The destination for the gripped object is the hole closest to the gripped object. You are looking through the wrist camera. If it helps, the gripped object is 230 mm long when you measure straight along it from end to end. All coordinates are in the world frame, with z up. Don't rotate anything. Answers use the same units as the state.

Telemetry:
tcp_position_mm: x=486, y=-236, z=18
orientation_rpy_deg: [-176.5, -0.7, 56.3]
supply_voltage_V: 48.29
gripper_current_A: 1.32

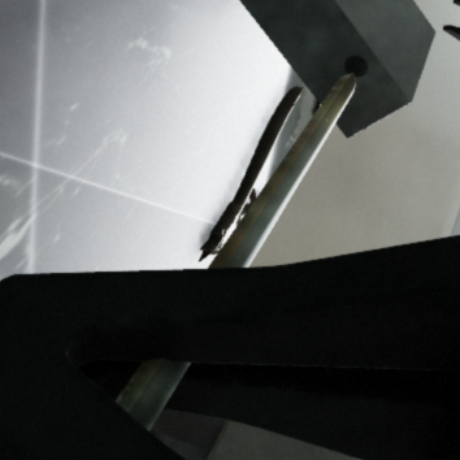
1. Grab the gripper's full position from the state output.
x=486, y=-236, z=18
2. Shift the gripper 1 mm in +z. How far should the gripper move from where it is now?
x=0, y=0, z=1
